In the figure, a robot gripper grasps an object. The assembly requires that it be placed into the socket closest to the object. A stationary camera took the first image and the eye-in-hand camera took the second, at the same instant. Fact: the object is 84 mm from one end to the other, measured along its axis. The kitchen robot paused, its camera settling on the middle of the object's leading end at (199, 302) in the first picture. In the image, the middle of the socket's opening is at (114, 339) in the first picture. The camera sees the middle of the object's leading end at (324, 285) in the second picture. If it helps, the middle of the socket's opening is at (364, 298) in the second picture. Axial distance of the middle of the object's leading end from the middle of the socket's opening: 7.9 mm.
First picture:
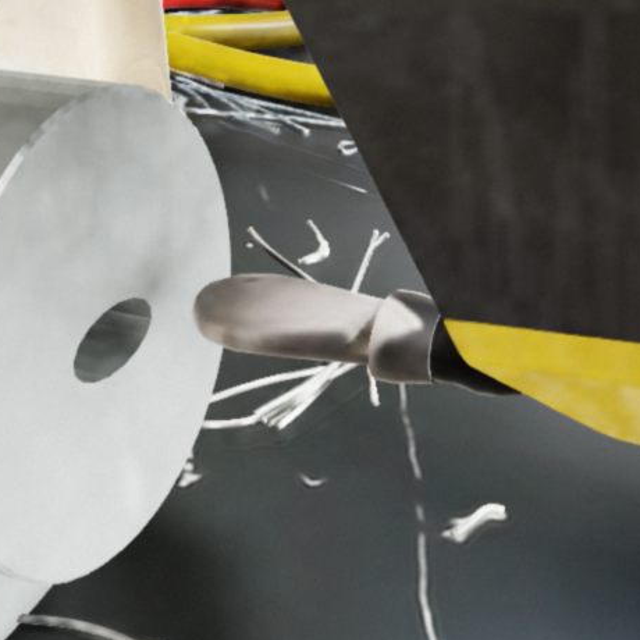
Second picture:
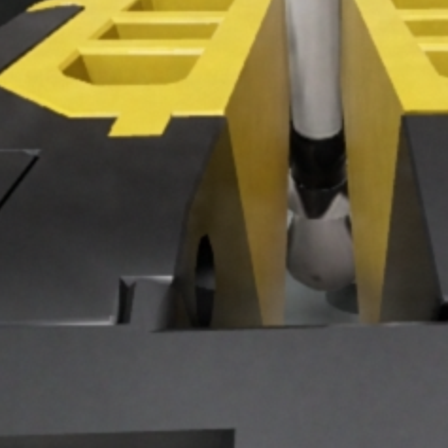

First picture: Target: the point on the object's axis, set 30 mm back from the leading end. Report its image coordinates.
(408, 338)
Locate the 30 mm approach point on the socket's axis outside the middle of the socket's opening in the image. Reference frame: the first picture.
(319, 384)
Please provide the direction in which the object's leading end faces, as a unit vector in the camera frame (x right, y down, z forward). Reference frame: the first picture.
[-0.90, -0.17, 0.41]
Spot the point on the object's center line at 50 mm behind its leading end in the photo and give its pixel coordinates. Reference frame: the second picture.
(319, 100)
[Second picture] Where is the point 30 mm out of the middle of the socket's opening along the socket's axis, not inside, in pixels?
(371, 208)
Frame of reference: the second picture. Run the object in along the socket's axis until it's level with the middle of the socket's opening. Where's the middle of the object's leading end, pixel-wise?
(324, 306)
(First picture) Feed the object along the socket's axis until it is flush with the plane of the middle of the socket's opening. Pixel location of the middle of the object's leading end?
(149, 292)
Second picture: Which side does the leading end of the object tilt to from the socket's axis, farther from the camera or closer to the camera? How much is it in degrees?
farther, 1 deg
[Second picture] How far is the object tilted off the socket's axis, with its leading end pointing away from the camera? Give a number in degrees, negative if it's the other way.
1
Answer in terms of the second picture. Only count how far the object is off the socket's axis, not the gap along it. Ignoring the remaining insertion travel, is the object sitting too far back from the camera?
No.
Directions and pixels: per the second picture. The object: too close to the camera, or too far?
Too close
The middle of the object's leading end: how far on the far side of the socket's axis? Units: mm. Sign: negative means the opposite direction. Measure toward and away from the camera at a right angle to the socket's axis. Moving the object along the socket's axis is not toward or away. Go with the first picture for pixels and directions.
6.6
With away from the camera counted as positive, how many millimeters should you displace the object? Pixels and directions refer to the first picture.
-6.6 mm
